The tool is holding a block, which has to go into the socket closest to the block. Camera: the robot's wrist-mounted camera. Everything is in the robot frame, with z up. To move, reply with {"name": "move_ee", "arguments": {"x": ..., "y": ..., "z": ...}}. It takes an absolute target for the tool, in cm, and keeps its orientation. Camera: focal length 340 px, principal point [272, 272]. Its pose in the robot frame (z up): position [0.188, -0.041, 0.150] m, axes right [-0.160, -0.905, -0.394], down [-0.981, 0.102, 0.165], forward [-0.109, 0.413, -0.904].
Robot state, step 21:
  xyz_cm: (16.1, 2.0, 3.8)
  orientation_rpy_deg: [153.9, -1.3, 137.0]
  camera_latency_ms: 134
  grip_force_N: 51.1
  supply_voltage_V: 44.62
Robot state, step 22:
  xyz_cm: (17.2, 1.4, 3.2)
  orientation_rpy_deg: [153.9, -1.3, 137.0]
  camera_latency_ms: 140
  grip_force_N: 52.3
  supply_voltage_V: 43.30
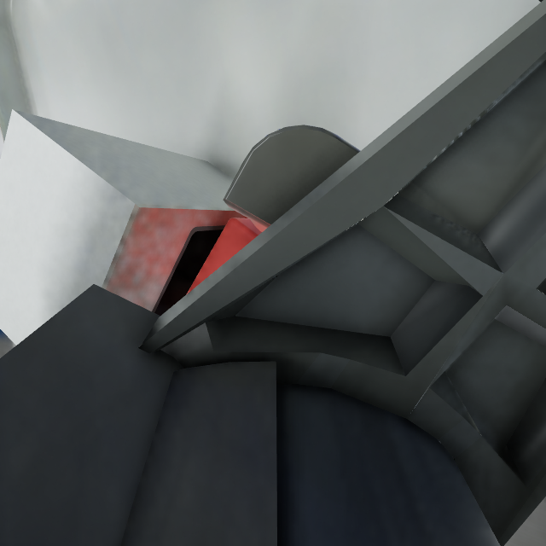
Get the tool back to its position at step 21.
{"name": "move_ee", "arguments": {"x": 16.1, "y": 2.0, "z": 3.8}}
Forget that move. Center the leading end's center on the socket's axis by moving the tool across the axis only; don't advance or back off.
{"name": "move_ee", "arguments": {"x": 16.6, "y": 1.9, "z": 4.0}}
